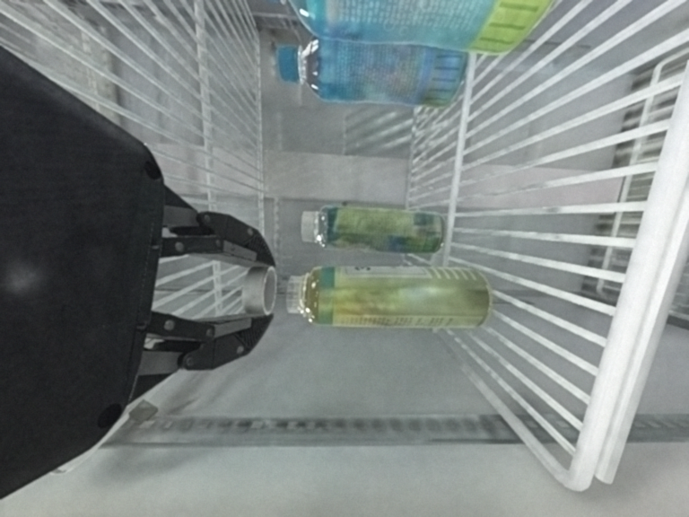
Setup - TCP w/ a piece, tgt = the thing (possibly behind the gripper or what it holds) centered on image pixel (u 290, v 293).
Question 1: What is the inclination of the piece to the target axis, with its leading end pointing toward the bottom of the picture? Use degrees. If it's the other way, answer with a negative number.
0
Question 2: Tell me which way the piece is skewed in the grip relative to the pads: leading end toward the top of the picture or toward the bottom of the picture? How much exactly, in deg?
1° down
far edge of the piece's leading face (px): (276, 290)
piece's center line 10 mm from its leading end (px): (258, 289)
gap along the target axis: 12.7 mm
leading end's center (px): (270, 290)
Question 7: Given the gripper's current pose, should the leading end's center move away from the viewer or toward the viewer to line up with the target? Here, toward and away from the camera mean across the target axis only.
away
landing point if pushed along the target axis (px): (285, 290)
